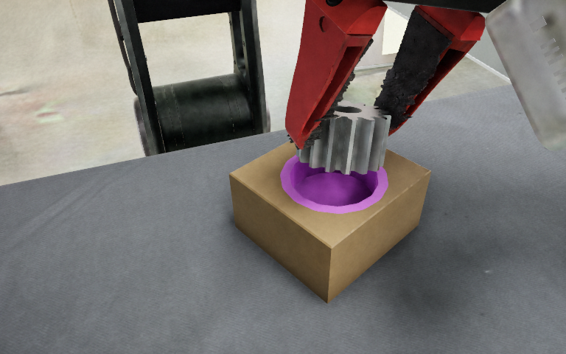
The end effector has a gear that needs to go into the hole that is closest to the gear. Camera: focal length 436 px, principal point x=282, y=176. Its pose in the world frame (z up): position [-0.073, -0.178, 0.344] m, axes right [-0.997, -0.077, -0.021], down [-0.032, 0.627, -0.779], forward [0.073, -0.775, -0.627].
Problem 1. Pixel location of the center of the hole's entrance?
x=333, y=176
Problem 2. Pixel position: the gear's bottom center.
x=339, y=159
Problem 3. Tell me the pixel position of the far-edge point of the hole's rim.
x=335, y=150
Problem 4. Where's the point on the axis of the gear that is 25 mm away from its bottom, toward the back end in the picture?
x=345, y=108
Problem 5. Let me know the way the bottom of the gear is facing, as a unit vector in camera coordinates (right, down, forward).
[-0.07, 0.93, 0.36]
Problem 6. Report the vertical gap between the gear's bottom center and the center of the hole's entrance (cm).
1.00 cm
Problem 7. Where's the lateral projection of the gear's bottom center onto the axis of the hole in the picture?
x=334, y=160
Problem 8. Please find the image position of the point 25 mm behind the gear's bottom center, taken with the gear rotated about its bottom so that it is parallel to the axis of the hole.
x=342, y=115
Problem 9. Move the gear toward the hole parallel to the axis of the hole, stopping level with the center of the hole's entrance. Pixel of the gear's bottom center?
x=337, y=175
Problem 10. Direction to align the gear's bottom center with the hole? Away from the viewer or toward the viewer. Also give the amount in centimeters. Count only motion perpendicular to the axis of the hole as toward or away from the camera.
toward, 0.11 cm
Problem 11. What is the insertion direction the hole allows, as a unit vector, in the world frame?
[0.00, 0.00, -1.00]
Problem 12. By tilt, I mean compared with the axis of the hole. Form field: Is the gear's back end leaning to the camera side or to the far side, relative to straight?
The back end leans 18° to the far side.
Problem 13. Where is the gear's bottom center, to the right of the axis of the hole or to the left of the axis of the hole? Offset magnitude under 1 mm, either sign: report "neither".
right
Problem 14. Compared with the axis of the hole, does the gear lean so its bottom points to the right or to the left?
left
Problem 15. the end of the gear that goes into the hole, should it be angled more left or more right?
right
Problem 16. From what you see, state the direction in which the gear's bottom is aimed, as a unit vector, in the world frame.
[0.07, 0.31, -0.95]
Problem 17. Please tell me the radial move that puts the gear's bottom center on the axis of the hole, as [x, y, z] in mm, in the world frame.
[2.1, 1.0, 0.0]
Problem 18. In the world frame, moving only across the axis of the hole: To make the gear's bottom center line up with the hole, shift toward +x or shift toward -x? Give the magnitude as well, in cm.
+x, 0.21 cm
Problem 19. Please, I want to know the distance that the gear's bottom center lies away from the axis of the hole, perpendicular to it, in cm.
0.23 cm
